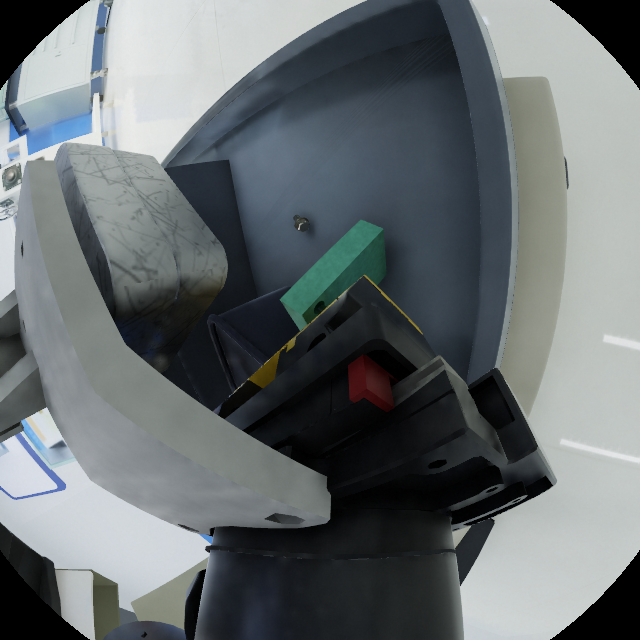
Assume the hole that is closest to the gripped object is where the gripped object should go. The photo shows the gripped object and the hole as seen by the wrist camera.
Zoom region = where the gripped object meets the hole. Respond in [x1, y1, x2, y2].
[280, 260, 380, 360]
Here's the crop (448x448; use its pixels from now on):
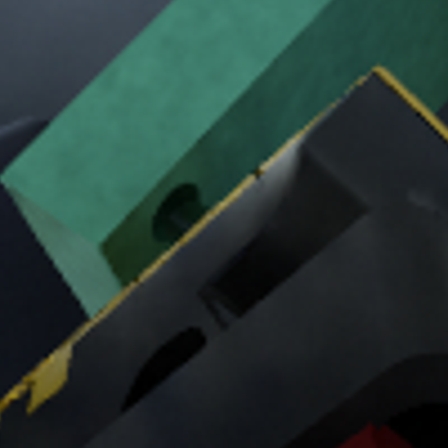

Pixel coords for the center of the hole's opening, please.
(176, 213)

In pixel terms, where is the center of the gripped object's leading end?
(185, 223)

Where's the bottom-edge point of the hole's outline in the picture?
(156, 242)

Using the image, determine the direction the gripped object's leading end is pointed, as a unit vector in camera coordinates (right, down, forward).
[-0.63, -0.46, 0.63]

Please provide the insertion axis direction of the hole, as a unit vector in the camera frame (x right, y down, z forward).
[-0.72, -0.50, 0.48]

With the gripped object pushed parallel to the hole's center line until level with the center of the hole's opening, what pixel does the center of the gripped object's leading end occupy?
(180, 220)
